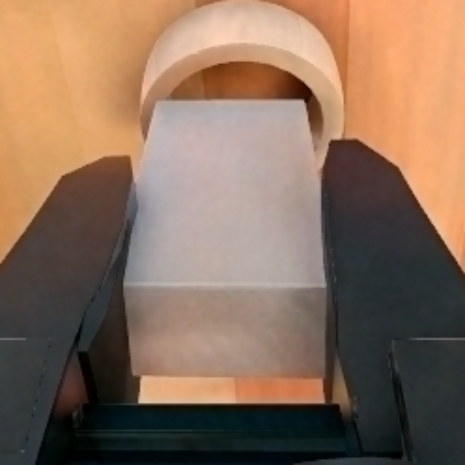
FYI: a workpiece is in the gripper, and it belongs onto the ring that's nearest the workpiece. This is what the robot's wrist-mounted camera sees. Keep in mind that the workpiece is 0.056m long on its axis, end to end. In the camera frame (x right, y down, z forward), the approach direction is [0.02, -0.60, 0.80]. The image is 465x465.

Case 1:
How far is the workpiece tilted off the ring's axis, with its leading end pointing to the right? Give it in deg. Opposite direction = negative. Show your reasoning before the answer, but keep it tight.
Leading end at x=230, y=168
50 mm back along its center line: x=225, y=347
If it were straight, that would be at x=231, y=413
The difference has a component of 4.8 px to the left
At about 7.15 px/mm, that's 4.8 / 7.15 = 0.7 mm
Its rear end leans asin(0.7 / 50) = 1° that way, so its leading end points to the right
Answer: 1

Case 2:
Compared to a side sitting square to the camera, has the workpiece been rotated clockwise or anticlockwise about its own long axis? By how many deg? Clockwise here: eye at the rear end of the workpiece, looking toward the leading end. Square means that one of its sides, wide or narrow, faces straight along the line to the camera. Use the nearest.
2° anticlockwise

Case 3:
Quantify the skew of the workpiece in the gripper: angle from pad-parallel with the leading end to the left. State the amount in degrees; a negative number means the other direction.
0

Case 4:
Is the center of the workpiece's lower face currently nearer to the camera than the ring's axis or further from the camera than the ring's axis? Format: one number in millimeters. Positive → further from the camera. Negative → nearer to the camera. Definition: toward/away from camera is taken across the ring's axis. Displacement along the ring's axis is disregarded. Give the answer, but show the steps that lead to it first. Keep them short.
Leading end at x=230, y=168, ring at x=241, y=126
Gap along the axis ≈ 4.3 mm
Pushed straight on, it lands at x=230, y=152
Its miss has a component of 25.9 px further from the camera
Scale that way ≈ 3.76 px/mm
Offset = 25.9 / 3.76 = 6.9 mm
Answer: 6.9

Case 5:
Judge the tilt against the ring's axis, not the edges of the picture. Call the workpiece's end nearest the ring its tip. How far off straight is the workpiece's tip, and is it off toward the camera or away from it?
16°, away from the camera

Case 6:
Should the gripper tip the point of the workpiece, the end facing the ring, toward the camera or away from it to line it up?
Toward the camera

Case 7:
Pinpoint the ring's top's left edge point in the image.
x=139, y=127

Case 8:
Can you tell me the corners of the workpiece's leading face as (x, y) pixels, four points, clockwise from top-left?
x=155, y=98, x=304, y=98, x=301, y=233, x=162, y=232

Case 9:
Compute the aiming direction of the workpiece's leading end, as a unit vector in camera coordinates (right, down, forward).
[0.04, -0.36, 0.93]

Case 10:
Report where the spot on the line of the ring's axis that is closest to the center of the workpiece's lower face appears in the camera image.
x=242, y=141

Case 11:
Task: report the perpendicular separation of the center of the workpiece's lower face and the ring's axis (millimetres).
7.2
